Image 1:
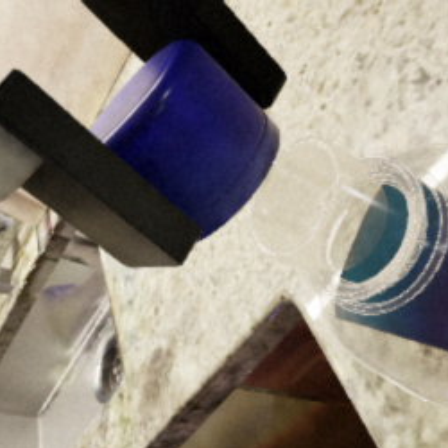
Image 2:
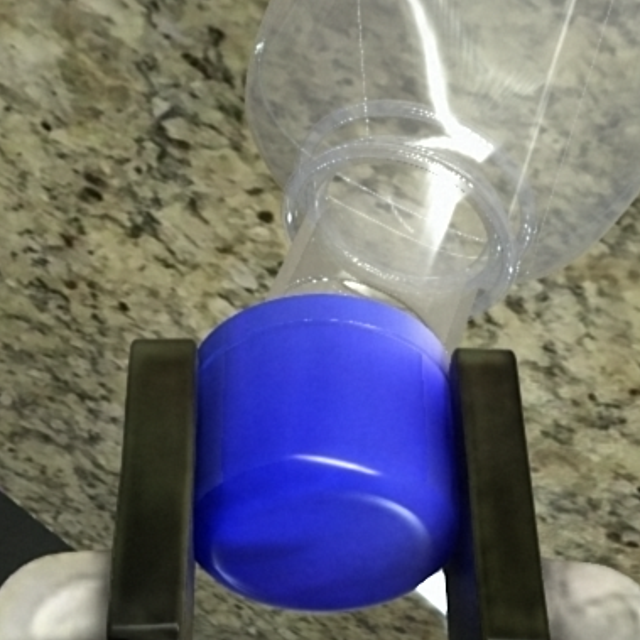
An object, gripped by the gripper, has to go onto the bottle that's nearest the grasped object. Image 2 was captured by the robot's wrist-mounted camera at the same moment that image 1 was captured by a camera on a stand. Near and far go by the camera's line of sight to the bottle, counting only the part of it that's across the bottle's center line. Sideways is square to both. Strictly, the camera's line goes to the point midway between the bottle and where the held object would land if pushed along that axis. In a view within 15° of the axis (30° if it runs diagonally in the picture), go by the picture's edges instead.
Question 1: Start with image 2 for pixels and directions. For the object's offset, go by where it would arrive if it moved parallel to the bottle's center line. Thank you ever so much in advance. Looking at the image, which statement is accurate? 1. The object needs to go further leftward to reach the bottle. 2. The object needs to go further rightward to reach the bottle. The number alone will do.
2
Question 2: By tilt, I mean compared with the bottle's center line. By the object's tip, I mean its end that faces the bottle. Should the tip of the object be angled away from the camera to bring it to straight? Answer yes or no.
no
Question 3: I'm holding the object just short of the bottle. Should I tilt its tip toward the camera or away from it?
Toward the camera.
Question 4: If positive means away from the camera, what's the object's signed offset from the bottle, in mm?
-7 mm
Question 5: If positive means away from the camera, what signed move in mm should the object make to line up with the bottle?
+7 mm
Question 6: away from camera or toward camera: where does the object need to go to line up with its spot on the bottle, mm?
away from camera, 7 mm
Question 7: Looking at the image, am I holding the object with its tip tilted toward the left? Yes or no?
Yes
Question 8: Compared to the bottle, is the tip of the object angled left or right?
Left.
